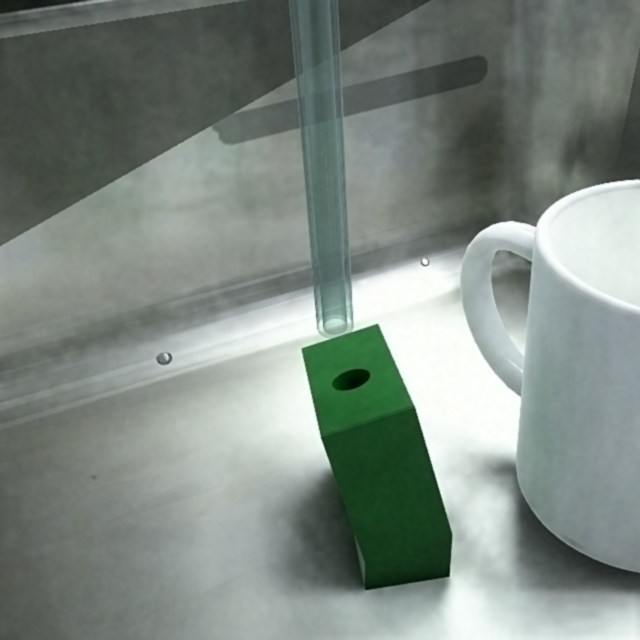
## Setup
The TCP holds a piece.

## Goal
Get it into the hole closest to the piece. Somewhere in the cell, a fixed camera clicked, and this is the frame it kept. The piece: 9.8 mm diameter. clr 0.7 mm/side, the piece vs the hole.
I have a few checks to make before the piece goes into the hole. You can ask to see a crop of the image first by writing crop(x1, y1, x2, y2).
crop(220, 200, 490, 470)
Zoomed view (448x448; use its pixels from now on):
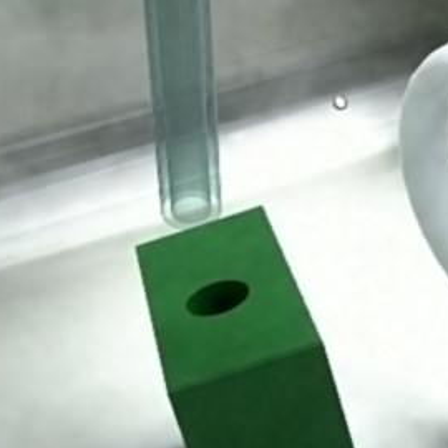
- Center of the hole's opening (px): (217, 297)
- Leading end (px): (191, 210)
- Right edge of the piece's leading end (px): (220, 205)
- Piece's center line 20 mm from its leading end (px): (184, 113)
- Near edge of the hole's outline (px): (222, 313)
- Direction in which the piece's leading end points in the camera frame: [0.06, 0.75, 0.65]
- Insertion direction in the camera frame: [0.29, 0.87, 0.40]
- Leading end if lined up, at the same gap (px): (186, 202)

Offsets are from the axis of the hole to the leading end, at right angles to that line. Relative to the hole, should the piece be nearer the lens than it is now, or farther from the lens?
Farther

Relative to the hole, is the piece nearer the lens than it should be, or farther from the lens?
Nearer

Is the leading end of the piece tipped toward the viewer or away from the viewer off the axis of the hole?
Away

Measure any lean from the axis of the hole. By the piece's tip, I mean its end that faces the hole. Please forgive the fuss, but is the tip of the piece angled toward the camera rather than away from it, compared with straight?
No

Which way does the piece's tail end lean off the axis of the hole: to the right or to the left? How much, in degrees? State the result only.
11° right
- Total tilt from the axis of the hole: 21°
